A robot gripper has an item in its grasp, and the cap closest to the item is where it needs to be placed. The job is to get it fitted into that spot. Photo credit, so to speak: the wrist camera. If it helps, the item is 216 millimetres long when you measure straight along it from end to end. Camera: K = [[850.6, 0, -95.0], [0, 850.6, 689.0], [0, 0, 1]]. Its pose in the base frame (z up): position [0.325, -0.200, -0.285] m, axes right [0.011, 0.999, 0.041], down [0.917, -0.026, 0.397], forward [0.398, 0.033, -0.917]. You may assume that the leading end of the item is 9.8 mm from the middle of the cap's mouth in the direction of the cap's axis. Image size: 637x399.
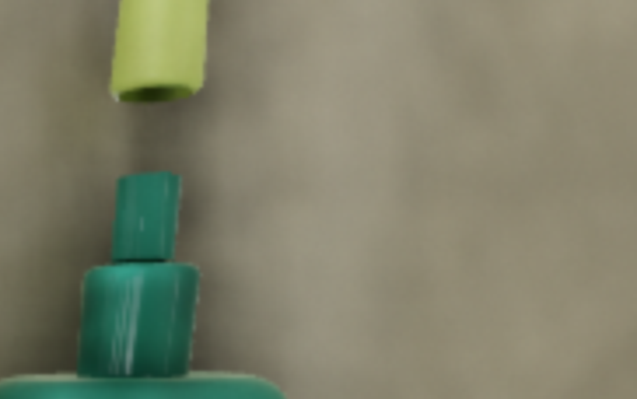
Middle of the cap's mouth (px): (155, 94)
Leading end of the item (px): (148, 178)
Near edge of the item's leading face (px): (149, 172)
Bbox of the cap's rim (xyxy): [117, 86, 193, 102]
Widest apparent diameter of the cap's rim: 75 px
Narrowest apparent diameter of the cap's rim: 16 px
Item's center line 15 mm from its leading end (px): (138, 299)
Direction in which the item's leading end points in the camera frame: [-0.01, -0.92, -0.39]
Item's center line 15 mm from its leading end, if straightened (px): (137, 299)
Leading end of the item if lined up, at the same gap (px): (147, 179)
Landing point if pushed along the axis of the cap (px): (156, 91)
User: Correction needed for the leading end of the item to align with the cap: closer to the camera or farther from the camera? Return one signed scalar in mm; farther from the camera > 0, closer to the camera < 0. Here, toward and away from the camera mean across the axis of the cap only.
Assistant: +1.7
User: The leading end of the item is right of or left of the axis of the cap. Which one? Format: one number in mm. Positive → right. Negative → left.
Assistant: +0.2
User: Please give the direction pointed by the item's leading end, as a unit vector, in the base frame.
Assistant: [-1.00, 0.00, -0.01]
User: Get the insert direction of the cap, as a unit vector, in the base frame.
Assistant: [-1.00, 0.00, 0.01]
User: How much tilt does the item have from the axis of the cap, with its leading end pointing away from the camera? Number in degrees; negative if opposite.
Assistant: +1
